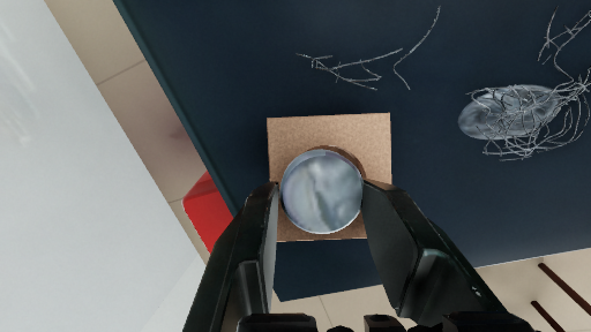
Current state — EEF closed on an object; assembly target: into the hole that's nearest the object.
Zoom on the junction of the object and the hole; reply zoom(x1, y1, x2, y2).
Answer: zoom(210, 60, 400, 250)
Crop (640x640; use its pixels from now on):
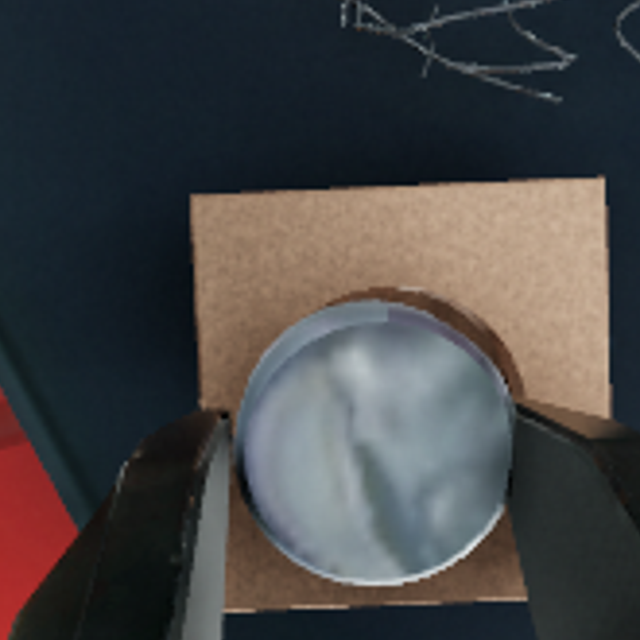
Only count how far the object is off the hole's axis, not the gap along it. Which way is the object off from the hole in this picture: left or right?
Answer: left
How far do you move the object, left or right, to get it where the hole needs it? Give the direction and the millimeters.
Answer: 4.3 mm right
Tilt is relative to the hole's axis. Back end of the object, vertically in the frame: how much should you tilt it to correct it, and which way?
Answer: 7°, up
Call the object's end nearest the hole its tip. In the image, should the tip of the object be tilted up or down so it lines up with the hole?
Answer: down
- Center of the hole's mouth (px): (393, 421)
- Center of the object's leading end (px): (367, 427)
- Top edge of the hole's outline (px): (394, 285)
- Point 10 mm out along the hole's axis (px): (402, 431)
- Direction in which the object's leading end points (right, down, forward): [0.00, -0.17, 0.99]
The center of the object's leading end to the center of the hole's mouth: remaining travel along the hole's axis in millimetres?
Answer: Can't tell exactly from nearly end-on: roughly 0 to 7 mm. A look from the side would help.
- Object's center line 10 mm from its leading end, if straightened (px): (375, 438)
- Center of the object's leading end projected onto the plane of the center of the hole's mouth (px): (364, 422)
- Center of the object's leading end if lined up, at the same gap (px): (397, 425)
